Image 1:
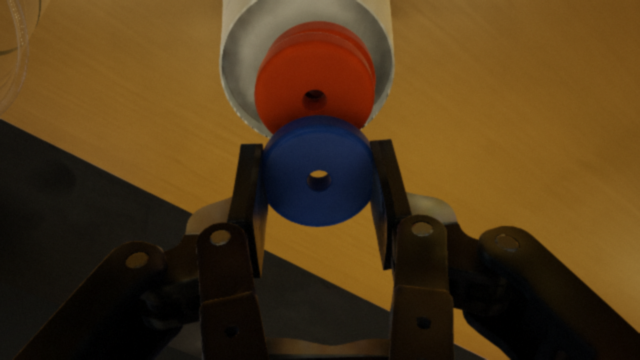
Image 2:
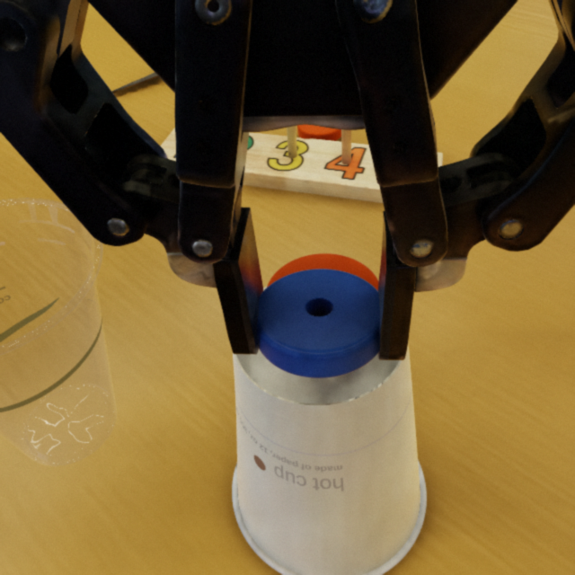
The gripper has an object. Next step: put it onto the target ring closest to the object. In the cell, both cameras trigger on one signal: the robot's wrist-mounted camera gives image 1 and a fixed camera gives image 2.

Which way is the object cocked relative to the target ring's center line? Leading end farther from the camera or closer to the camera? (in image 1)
Farther
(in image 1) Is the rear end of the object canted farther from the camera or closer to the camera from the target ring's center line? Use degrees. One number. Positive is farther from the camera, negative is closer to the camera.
-5.9
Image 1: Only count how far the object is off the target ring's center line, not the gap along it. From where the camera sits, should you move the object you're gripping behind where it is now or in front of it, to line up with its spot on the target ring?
In front
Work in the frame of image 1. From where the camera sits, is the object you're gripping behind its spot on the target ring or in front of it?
Behind
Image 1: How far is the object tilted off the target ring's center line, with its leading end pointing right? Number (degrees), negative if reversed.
-0.4
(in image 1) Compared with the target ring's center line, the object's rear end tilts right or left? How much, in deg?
0.4° right
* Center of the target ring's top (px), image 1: (314, 101)
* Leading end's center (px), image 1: (318, 165)
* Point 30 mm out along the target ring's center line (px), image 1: (317, 157)
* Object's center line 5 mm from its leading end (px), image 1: (318, 173)
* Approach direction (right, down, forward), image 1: [-0.03, -0.61, 0.79]
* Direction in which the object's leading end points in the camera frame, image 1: [-0.03, -0.53, 0.85]
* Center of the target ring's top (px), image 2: (322, 290)
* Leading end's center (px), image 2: (320, 332)
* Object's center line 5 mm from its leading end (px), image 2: (319, 319)
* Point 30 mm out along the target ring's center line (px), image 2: (319, 215)
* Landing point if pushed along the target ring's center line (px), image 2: (320, 342)
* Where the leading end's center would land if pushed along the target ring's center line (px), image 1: (317, 158)
